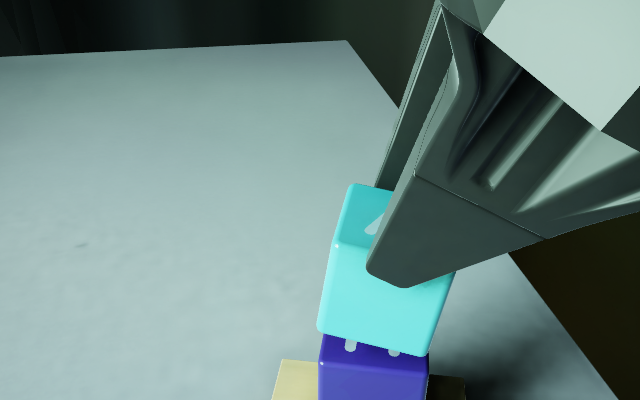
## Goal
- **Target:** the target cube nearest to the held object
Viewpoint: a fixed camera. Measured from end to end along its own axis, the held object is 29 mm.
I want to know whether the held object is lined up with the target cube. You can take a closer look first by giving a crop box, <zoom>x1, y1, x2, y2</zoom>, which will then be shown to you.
<zoom>260, 180, 480, 400</zoom>
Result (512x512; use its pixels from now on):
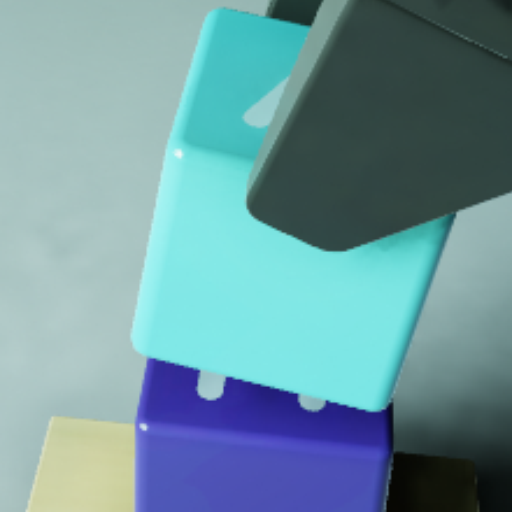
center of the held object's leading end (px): [271, 298]
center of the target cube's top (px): [270, 348]
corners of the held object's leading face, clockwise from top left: [171, 194], [398, 247], [388, 422], [125, 357]
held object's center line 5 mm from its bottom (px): [279, 267]
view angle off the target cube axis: 47 deg
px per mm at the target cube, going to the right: 8.4
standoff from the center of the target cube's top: 0.0075 m
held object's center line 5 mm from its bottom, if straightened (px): [273, 265]
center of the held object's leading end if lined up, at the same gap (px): [274, 301]
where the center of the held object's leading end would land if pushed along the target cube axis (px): [267, 345]

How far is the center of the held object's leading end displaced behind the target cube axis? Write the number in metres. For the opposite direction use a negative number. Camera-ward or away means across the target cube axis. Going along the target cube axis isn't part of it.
0.0004

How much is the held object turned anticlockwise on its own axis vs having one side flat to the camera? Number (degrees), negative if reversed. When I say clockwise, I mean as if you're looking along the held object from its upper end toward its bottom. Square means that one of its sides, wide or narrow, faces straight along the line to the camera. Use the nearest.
4

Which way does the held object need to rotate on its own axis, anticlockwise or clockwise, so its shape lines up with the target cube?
anticlockwise

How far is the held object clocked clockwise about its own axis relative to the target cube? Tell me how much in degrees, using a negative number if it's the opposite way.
3

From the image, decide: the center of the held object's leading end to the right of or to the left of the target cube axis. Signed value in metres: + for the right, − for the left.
-0.0004

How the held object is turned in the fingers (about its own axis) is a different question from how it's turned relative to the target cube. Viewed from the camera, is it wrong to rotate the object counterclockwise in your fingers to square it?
No
